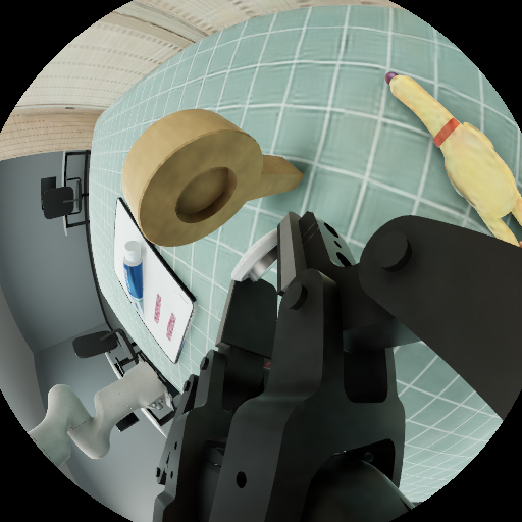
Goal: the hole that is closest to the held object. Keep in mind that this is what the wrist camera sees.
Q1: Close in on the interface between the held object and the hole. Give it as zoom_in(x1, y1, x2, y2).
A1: zoom_in(130, 140, 290, 300)
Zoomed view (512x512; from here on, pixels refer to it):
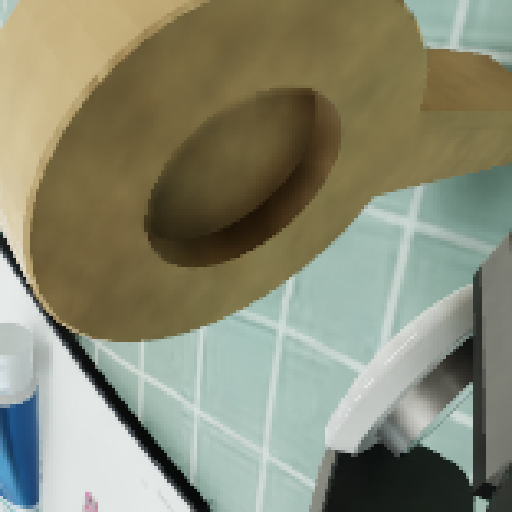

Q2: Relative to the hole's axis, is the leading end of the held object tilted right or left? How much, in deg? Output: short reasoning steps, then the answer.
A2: Leading end at x=394, y=344
10 mm back along its center line: x=450, y=401
If it were straight, that would be at x=446, y=403
The difference has a component of 4.7 px right
At about 8.13 px/mm, that's 4.7 / 8.13 = 0.6 mm
Its tail end leans asin(0.6 / 10) = 3° that way, so its leading end points left
=> 3° left

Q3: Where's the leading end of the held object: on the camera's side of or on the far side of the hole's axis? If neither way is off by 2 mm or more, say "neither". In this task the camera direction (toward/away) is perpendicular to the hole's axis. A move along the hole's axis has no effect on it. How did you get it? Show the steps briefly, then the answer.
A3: Leading end at x=394, y=344, hole at x=248, y=183
Gap along the axis ≈ 30.1 mm
Pushed straight in, it lands at x=262, y=192
Its miss has a component of 15.6 px away from the camera
Scale that way ≈ 3.98 px/mm
Offset = 15.6 / 3.98 = 3.9 mm
=> far side

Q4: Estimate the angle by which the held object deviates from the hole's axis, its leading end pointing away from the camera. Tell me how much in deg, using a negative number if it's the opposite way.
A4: -5
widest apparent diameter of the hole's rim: 231 px
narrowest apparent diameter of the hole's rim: 132 px
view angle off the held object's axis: 79°
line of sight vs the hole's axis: 55°
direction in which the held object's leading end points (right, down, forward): [-0.69, -0.71, 0.11]
